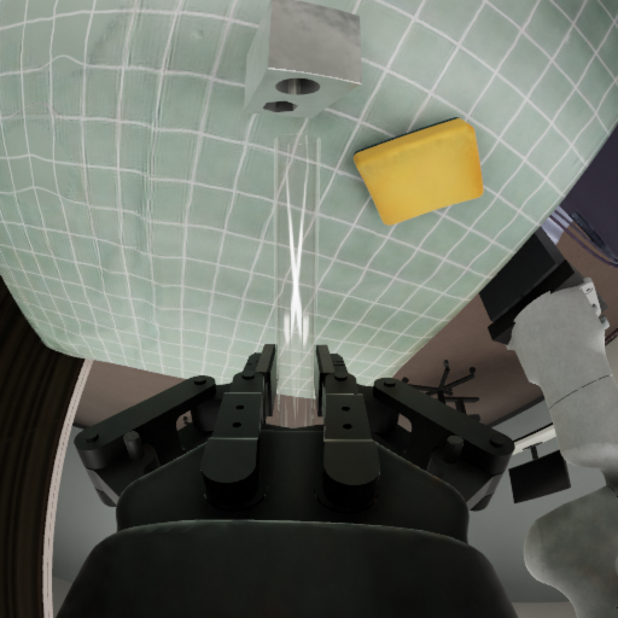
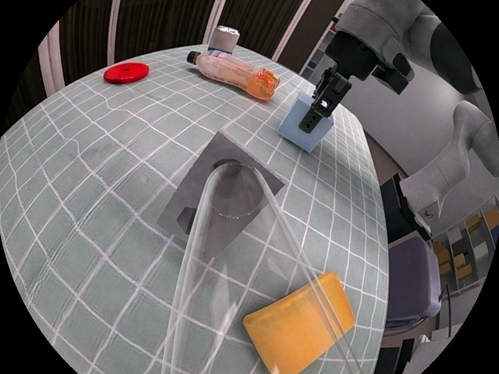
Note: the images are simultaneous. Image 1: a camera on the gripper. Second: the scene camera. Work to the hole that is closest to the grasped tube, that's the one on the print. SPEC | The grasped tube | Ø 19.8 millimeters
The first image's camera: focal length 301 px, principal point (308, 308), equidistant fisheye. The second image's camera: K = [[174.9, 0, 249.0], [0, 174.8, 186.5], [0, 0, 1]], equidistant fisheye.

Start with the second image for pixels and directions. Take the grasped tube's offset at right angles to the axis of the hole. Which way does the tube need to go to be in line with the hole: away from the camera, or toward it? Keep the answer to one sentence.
It needs to go away from the camera.
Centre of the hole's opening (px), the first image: (297, 86)
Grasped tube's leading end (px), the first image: (297, 138)
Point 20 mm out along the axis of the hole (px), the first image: (297, 124)
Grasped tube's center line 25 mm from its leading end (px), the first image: (296, 193)
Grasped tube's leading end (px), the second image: (235, 191)
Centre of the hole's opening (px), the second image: (228, 179)
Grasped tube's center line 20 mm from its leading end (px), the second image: (239, 227)
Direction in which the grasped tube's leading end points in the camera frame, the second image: [-0.11, -0.37, 0.92]
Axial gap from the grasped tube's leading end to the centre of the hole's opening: 28 mm
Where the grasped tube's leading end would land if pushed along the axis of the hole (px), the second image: (233, 168)
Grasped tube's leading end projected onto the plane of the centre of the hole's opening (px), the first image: (298, 81)

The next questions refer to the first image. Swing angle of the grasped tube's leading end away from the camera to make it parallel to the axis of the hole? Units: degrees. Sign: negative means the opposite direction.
1
